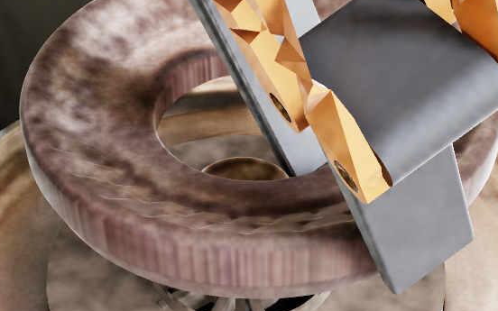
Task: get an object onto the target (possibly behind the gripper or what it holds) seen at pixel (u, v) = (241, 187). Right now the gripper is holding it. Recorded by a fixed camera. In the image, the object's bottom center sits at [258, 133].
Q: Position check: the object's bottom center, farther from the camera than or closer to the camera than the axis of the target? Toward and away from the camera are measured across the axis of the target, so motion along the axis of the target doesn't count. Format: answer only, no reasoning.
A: farther
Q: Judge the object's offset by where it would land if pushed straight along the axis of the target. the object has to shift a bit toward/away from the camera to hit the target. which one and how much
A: toward, 11.7 mm
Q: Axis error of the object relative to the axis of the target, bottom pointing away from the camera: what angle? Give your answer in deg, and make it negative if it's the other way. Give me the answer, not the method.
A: 0.5
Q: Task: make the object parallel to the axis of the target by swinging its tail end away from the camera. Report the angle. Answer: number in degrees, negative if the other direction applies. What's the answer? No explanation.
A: 0.5
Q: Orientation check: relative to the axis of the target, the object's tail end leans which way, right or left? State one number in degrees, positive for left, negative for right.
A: 0.4
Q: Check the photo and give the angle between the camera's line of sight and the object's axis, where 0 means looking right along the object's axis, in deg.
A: 50.0
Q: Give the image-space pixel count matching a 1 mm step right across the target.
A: 3.8
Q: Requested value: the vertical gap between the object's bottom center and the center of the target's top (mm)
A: 8.8
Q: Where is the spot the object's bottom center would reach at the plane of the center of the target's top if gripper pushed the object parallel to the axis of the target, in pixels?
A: [258, 158]
